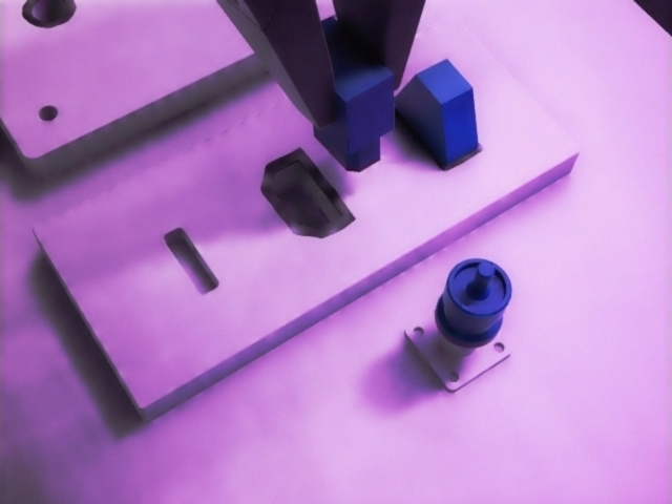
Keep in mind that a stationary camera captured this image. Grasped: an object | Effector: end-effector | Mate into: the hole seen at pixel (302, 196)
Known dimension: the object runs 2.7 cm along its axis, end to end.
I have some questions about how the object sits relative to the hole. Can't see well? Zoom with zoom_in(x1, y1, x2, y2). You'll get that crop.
zoom_in(220, 60, 470, 310)
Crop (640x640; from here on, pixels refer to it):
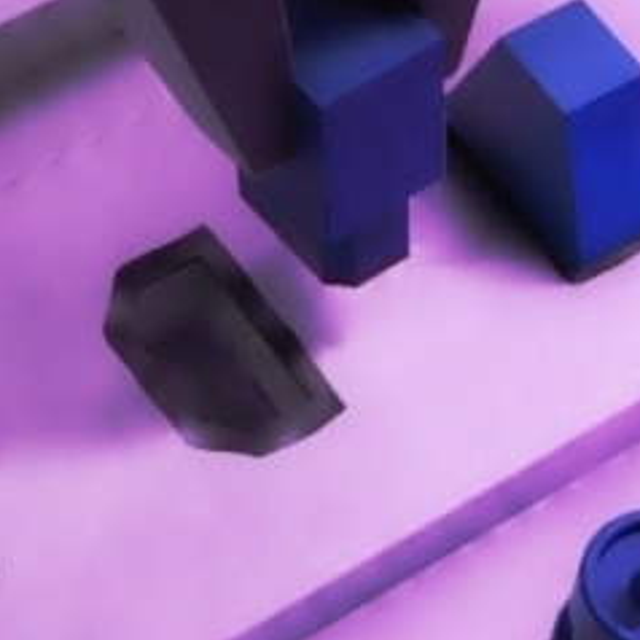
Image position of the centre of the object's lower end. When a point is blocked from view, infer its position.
x=317, y=218
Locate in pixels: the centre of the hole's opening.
x=210, y=350
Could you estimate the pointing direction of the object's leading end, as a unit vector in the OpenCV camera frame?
[0.05, 0.56, 0.83]
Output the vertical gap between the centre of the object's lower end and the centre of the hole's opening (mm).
7.9
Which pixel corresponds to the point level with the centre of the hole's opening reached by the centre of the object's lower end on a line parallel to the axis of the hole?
x=313, y=269
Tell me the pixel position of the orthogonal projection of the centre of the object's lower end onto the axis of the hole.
x=211, y=300
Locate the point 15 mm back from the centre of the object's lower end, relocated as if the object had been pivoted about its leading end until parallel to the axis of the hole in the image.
x=325, y=110
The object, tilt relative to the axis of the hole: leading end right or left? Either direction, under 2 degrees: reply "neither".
Right
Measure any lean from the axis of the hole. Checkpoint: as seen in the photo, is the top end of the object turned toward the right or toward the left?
left
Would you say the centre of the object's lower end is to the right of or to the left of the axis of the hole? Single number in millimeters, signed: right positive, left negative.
8.7
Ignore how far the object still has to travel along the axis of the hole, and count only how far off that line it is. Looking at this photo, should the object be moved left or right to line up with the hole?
It should be moved left.
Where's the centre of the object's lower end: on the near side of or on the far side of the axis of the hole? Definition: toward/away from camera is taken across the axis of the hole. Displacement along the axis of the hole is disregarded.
Far side
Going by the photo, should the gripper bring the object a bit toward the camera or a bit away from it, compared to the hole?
A bit toward the camera, 9.0 mm.
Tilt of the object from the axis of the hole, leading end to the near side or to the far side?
Near side
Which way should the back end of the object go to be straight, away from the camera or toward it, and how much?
Toward the camera, 5 degrees.
